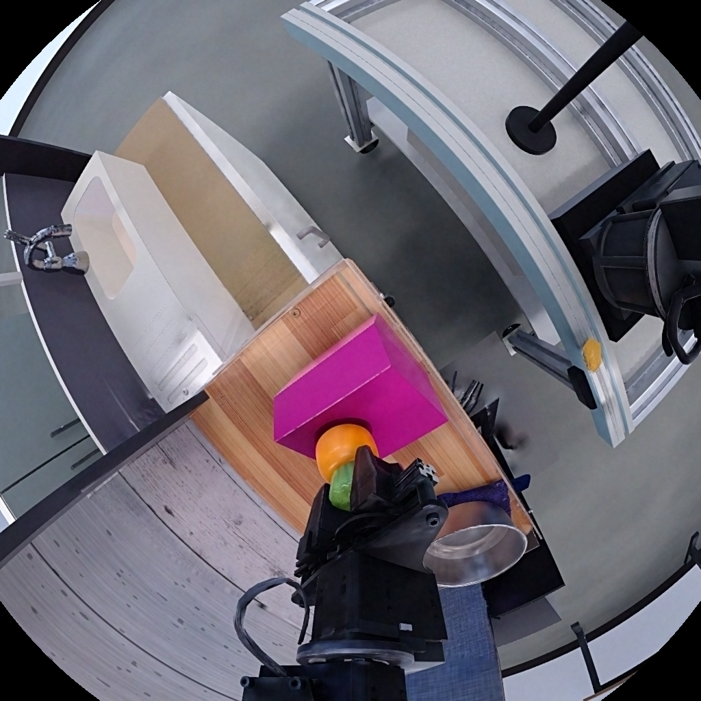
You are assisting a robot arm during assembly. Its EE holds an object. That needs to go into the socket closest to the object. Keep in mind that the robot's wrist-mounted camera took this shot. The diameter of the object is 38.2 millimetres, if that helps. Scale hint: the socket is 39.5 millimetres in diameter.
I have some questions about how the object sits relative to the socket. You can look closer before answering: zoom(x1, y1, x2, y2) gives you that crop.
zoom(280, 380, 410, 510)
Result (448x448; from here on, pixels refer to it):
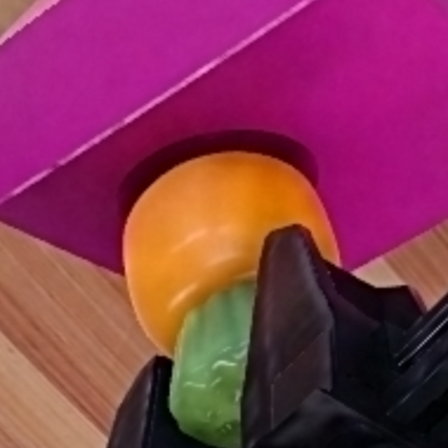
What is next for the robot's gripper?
Tilt the object's rear end 3 degrees to the left and 15 degrees further from the camera, pivoting on its leading end. Shift the object 1 mm to the right and 1 mm nearer to the camera. Then slide it straight in.
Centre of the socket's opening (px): (217, 192)
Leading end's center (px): (221, 226)
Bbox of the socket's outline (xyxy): [115, 129, 318, 245]
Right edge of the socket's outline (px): (319, 171)
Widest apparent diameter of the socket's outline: 206 px
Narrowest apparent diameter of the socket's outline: 111 px
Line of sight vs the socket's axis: 57 degrees
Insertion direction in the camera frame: [-0.18, -0.64, 0.75]
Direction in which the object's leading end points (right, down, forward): [-0.20, -0.42, 0.89]
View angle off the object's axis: 44 degrees
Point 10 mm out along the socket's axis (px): (226, 236)
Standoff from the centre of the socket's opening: 7 mm
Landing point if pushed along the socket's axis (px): (215, 194)
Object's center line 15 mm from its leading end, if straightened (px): (235, 295)
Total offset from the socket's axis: 1 mm
